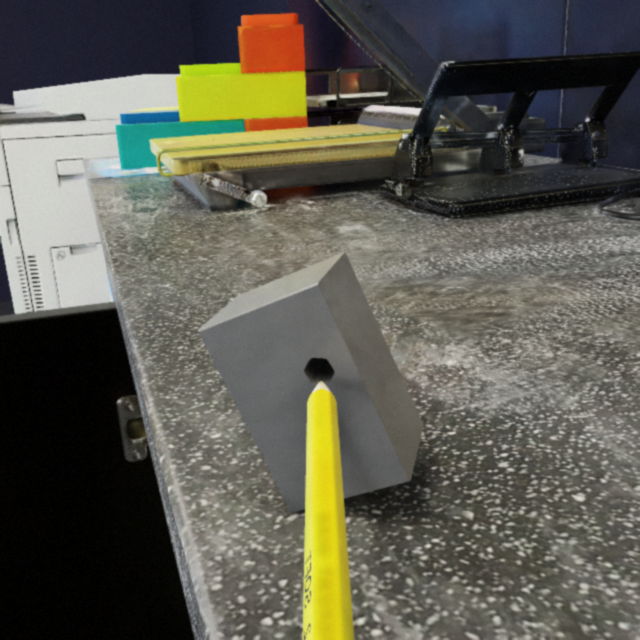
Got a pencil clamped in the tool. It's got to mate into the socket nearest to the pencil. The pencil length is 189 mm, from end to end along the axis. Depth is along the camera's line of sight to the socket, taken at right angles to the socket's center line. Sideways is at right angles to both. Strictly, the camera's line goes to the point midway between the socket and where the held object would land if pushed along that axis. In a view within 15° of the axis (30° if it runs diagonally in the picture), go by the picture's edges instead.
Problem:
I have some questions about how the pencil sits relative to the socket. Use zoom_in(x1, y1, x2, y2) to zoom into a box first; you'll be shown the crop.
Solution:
zoom_in(260, 330, 380, 450)
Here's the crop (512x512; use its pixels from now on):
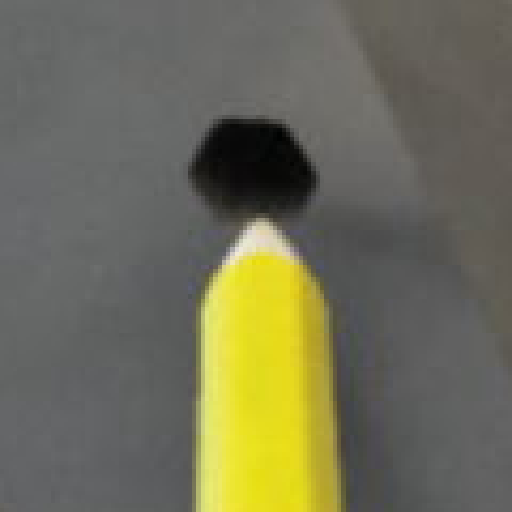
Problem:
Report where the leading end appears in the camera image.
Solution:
x=261, y=214
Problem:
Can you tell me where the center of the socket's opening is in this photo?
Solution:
x=252, y=176
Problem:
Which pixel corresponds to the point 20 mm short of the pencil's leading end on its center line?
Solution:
x=265, y=350
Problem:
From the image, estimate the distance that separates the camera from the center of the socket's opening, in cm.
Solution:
19.2 cm
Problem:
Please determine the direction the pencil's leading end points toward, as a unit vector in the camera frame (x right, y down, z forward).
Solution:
[-0.01, -0.31, 0.95]
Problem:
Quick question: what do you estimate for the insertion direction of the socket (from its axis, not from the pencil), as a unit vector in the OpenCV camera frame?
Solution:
[0.24, -0.33, 0.91]
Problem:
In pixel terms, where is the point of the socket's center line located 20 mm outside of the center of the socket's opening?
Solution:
x=168, y=313
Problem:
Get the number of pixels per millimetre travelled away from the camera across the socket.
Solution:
13.8
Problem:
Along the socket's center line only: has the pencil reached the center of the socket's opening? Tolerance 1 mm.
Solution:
yes
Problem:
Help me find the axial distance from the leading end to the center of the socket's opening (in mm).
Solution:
0.5 mm
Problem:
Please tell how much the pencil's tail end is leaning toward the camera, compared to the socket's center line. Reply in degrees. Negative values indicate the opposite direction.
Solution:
9
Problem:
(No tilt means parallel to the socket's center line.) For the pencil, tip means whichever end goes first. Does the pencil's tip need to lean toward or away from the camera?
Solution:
It needs to lean toward the camera.
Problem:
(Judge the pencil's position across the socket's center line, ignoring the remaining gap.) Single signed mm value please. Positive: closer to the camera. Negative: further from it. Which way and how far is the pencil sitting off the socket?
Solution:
-1.8
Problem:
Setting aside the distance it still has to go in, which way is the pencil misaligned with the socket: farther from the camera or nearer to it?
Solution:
Farther
